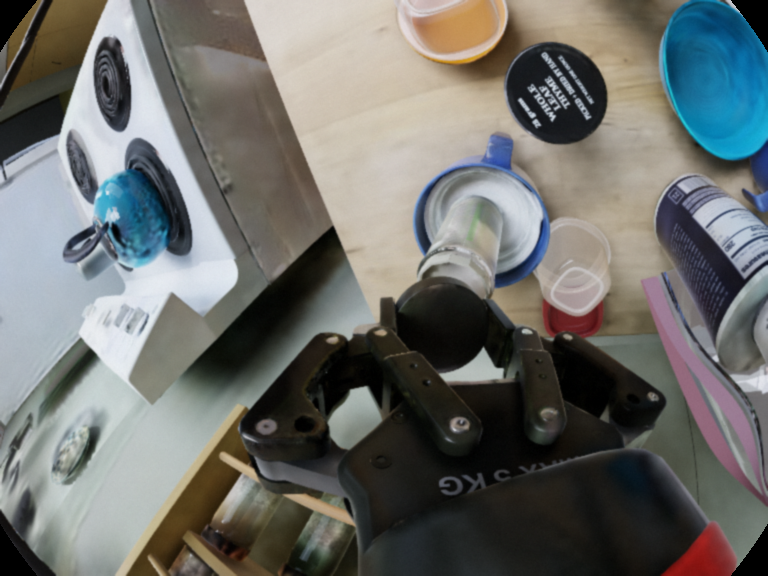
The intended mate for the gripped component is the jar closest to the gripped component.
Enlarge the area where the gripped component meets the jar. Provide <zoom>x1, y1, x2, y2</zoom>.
<zoom>380, 250, 530, 400</zoom>
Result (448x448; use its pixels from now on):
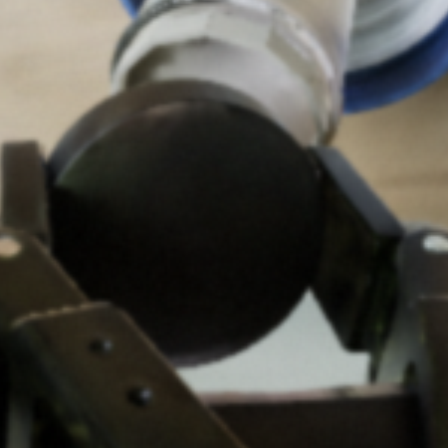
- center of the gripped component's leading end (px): (173, 215)
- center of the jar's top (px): (212, 126)
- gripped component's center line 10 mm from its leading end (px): (185, 239)
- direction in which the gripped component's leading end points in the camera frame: [-0.03, -0.31, 0.95]
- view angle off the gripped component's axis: 27 degrees
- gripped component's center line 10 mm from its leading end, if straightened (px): (158, 254)
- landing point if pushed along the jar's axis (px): (204, 129)

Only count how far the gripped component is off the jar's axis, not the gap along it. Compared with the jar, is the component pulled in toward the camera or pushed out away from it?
Pushed out

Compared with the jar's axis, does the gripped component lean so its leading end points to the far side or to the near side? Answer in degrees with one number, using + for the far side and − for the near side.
26

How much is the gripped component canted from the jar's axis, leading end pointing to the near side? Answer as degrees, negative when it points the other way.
-26

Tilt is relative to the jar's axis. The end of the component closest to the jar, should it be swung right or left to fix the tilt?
It should be swung right.
